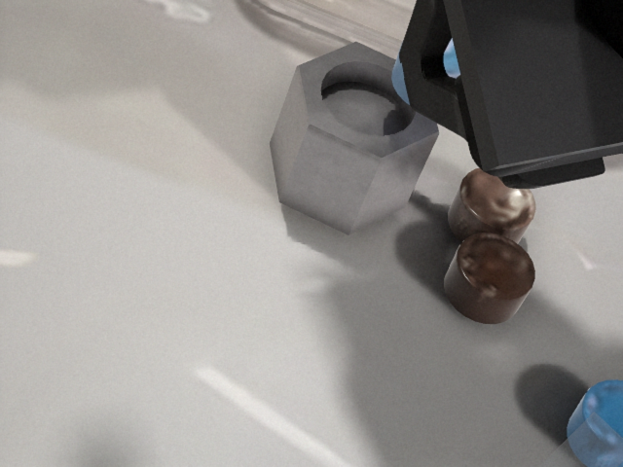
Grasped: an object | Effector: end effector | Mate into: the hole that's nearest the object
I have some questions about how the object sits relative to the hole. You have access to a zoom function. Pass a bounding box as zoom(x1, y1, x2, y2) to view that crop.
zoom(280, 0, 590, 310)
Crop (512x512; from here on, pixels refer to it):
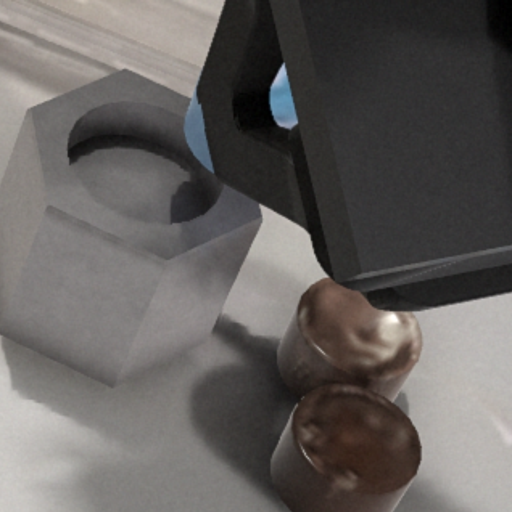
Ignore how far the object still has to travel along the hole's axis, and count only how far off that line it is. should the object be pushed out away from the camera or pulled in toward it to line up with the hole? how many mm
pulled in toward the camera, 6.6 mm
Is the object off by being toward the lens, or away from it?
Away from the lens, 6.6 mm.
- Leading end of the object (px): [247, 142]
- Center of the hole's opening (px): [146, 161]
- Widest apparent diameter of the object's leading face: 135 px
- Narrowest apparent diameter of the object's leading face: 93 px
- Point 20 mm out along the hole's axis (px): [185, 65]
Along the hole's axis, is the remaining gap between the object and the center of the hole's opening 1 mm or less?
No
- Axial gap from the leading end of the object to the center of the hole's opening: 5.0 mm
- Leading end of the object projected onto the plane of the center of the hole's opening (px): [237, 165]
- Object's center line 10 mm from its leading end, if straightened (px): [269, 94]
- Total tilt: 1°
